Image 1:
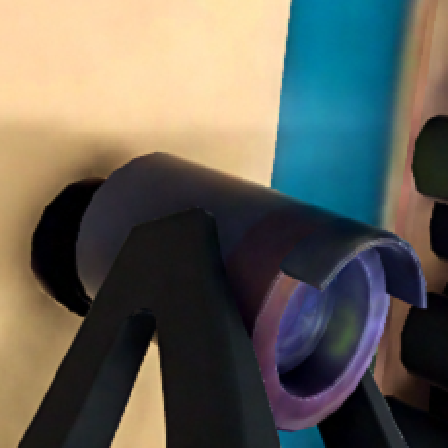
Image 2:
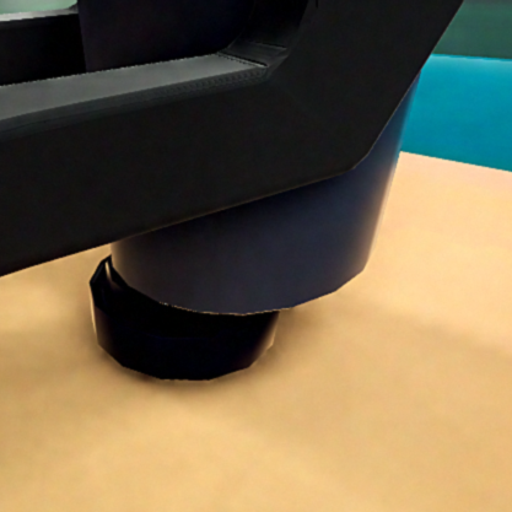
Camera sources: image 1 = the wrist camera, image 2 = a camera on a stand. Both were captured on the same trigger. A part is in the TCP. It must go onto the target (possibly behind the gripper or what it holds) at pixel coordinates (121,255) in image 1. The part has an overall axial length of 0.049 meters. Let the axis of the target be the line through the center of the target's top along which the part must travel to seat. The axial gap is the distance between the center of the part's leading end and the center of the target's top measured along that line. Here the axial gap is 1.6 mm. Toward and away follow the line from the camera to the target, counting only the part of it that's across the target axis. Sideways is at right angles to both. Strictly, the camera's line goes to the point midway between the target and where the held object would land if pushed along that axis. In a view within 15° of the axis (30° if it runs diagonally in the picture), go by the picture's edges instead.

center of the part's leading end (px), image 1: (147, 232)
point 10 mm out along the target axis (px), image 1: (156, 270)
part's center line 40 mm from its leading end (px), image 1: (311, 317)
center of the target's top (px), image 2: (183, 256)
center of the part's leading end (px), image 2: (231, 241)
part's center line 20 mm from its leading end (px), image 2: (239, 68)
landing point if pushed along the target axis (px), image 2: (230, 252)
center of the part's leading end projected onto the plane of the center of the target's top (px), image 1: (141, 230)
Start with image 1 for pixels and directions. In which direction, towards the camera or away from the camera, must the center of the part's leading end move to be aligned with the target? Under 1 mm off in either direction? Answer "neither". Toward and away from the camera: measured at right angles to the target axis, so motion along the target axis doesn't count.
towards
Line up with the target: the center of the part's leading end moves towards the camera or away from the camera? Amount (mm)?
towards, 2.0 mm
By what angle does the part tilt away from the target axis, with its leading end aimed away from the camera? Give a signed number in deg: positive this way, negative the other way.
0
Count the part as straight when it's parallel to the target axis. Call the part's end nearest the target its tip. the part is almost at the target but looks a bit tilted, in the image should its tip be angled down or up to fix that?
its tip should be angled down.
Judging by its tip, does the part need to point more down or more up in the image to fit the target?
down
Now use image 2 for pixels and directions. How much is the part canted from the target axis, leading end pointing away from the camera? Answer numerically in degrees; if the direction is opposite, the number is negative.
2
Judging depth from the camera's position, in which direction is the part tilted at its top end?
Toward the camera's position
